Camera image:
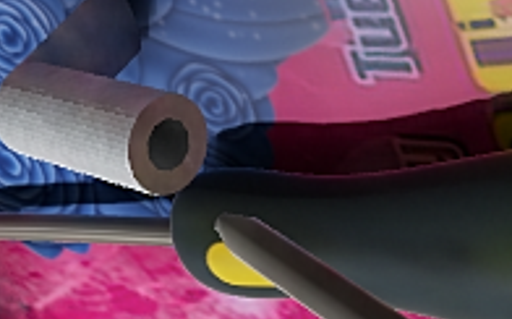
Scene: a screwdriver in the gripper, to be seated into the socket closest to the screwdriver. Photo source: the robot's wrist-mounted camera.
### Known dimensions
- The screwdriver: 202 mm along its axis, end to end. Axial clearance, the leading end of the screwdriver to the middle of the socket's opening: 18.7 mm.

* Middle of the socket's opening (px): (168, 144)
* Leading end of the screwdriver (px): (224, 222)
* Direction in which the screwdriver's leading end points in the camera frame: [-0.43, -0.24, 0.87]
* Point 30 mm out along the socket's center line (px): (298, 179)
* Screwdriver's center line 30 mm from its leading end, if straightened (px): (370, 268)
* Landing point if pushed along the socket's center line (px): (147, 198)
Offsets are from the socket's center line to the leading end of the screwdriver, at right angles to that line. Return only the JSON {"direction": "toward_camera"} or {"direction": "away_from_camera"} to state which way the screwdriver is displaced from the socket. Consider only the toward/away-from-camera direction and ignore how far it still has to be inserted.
{"direction": "toward_camera"}
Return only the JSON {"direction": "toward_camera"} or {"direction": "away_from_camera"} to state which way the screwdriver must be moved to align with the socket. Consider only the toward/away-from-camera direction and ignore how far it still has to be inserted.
{"direction": "away_from_camera"}
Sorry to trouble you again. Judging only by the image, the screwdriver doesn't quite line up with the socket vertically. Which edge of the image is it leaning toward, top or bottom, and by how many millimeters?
Bottom, 9.2 mm
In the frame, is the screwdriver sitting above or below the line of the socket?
Below
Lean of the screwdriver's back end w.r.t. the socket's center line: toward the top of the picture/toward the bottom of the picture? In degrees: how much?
Down, 9 degrees
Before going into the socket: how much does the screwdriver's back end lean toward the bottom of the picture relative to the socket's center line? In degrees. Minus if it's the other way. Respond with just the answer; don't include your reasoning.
9
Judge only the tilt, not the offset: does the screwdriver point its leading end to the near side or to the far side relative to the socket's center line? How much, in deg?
Far side, 10 degrees
